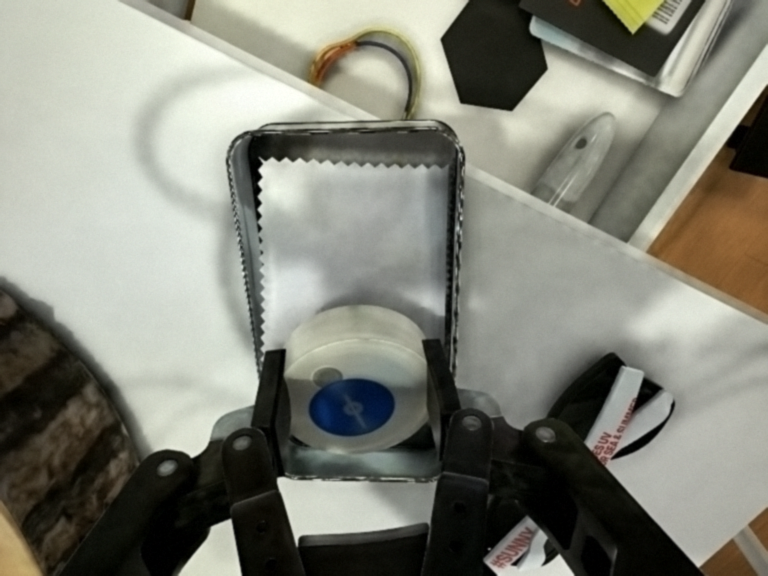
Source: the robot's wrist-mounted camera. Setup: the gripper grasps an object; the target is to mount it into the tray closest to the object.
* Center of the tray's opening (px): (353, 334)
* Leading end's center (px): (356, 363)
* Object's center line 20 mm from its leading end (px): (359, 402)
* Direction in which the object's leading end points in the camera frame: [-0.10, -0.55, 0.83]
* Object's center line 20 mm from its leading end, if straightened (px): (349, 395)
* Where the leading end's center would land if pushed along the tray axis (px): (357, 354)
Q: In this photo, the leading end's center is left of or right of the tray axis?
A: Right
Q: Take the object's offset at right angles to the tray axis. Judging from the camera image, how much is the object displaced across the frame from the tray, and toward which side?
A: 3 mm toward the right
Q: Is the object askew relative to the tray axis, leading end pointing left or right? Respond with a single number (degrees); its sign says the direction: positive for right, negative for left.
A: -11
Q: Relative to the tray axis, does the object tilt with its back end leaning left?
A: No
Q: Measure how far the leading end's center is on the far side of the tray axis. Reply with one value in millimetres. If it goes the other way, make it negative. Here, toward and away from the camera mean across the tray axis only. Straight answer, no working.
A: 8
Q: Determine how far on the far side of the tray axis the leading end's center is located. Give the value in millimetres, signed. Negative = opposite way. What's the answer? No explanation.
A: 8
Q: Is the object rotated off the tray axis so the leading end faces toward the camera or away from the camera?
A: Toward
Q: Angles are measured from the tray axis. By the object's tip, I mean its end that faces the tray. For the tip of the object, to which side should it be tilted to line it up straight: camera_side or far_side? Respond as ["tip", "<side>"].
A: ["tip", "far_side"]
